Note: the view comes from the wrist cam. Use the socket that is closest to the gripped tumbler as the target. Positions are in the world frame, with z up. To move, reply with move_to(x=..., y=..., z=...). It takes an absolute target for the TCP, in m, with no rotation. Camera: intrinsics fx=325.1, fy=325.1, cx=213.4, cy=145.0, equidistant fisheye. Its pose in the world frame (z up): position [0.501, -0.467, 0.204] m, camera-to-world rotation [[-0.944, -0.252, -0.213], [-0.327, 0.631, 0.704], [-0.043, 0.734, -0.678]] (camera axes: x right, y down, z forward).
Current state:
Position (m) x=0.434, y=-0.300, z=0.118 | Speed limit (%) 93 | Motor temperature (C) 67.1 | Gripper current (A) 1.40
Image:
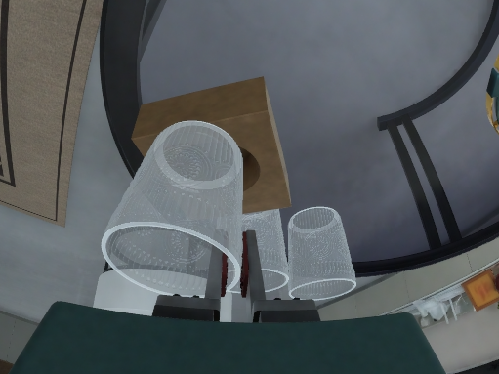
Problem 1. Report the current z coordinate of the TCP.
0.118 m

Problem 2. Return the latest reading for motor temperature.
67.1 C
